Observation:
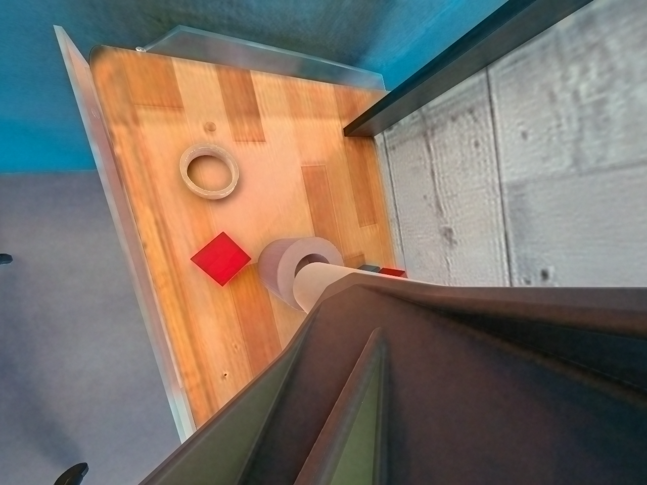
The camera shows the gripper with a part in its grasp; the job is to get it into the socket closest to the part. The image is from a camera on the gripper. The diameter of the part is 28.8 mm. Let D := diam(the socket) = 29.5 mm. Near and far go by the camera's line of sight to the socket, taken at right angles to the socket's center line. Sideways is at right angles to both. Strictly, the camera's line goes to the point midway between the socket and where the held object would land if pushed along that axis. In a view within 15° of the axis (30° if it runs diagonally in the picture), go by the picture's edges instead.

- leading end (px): (316, 286)
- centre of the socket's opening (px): (314, 274)
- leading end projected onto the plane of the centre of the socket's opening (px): (301, 280)
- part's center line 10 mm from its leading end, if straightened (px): (324, 289)
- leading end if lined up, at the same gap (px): (330, 278)
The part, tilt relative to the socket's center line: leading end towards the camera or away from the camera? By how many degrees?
9° away
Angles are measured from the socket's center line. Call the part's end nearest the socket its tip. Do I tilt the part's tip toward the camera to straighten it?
Yes.
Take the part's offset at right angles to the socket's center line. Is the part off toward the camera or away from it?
toward
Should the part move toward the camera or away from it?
away
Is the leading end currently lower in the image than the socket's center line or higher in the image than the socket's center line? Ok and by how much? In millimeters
7 mm lower
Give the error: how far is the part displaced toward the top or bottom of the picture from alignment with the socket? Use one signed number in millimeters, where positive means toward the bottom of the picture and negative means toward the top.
+7 mm
